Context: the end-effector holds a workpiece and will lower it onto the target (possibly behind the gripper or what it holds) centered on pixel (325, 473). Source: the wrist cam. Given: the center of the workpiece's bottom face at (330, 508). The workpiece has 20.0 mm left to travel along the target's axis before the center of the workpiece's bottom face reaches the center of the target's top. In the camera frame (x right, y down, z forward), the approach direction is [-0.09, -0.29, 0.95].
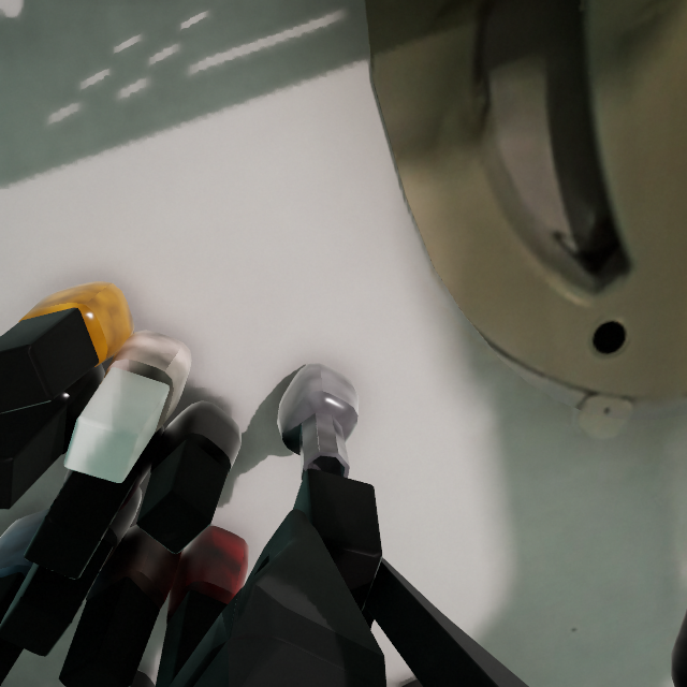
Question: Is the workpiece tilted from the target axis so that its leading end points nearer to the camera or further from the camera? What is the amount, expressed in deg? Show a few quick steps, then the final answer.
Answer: Leading end at (330, 508)
20 mm back along its center line: (334, 550)
If it were straight, that would be at (336, 555)
The difference has a component of 5.7 px nearer to the camera
At about 3.55 px/mm, that's 5.7 / 3.55 = 1.6 mm
Its rear end leans asin(1.6 / 20) = 5° that way, so its leading end points further from the camera
Answer: further, 5°
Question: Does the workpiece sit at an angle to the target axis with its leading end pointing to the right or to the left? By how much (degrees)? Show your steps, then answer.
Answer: Leading end at (330, 508)
20 mm back along its center line: (334, 550)
If it were straight, that would be at (336, 555)
The difference has a component of 0.6 px to the left
At about 4.21 px/mm, that's 0.6 / 4.21 = 0.1 mm
Its rear end leans asin(0.1 / 20) = 0° that way
Answer: 0°
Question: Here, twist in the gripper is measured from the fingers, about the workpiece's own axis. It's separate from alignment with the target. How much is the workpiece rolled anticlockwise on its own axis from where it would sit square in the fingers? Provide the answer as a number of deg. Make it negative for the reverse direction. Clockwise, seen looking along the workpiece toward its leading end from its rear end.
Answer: 15
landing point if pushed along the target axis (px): (325, 471)
